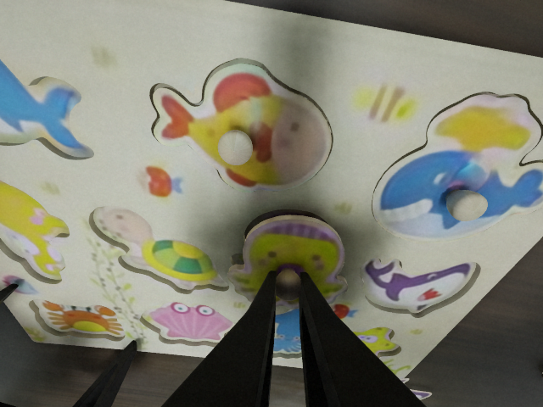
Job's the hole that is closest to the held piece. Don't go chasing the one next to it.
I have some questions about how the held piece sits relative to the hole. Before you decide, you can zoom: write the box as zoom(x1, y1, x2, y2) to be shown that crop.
zoom(170, 120, 390, 340)
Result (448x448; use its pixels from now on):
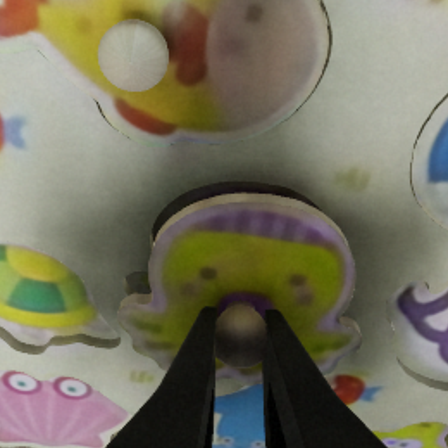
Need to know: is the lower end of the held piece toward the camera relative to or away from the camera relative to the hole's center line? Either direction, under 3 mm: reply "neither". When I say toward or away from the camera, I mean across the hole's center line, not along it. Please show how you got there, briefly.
Leading end at [243, 300], hole at [237, 278]
Gap along the axis ≈ 12.5 mm
Pushed straight in, it lands at [241, 264]
Its miss has a component of 13.5 px toward the camera
Scale that way ≈ 2.78 px/mm
Offset = 13.5 / 2.78 = 4.9 mm
So: toward
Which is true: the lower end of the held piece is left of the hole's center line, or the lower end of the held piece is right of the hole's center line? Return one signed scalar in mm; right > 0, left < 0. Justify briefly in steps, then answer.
Leading end at [243, 300], hole at [237, 278]
Gap along the axis ≈ 12.5 mm
Pushed straight in, it lands at [241, 264]
Its miss has a component of 4.4 px right
Scale that way ≈ 3.75 px/mm
Offset = 4.4 / 3.75 = 1.2 mm
So: 1.2
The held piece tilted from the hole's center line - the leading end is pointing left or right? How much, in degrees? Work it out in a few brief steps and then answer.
Leading end at [243, 300]
10 mm back along its center line: [244, 333]
If it were straight, that would be at [245, 335]
The difference has a component of 0.8 px left
At about 4.49 px/mm, that's 0.8 / 4.49 = 0.2 mm
Its rear end leans asin(0.2 / 10) = 1° that way, so its leading end points right
So: right, 1 degree
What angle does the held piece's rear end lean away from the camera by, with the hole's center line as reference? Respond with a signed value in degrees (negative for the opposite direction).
-3
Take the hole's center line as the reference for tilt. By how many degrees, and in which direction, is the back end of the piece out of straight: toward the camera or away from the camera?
3°, toward the camera
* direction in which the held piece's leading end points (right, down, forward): [0.04, -0.47, 0.88]
